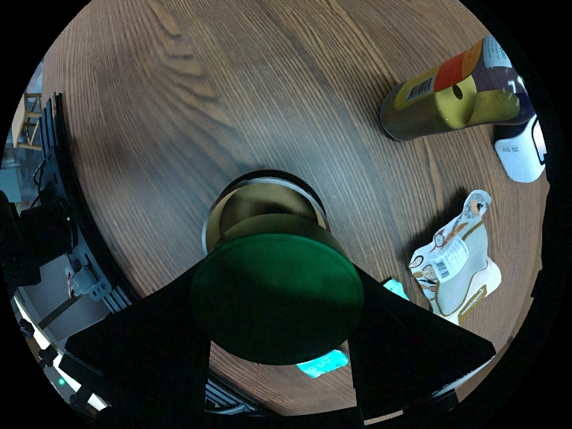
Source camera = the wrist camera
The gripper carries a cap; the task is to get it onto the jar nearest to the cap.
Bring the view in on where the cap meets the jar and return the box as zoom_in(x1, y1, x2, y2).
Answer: zoom_in(150, 150, 400, 400)
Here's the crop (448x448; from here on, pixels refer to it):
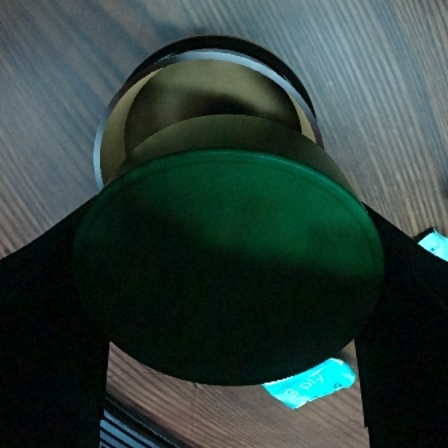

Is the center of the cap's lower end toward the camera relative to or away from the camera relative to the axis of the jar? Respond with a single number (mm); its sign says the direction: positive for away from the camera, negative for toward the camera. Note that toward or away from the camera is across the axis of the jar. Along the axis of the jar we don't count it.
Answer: +17.7

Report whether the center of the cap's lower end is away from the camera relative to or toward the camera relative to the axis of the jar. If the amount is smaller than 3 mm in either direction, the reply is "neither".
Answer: away

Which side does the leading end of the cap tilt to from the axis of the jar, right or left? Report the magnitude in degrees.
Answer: right, 1.0°

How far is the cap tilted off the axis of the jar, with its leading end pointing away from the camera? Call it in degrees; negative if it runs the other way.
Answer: -0.7
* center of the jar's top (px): (206, 173)
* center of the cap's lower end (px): (229, 241)
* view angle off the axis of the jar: 22.4°
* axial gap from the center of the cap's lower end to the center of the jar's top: 2.5 mm
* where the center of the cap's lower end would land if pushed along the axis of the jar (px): (229, 236)
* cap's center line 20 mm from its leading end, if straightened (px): (228, 291)
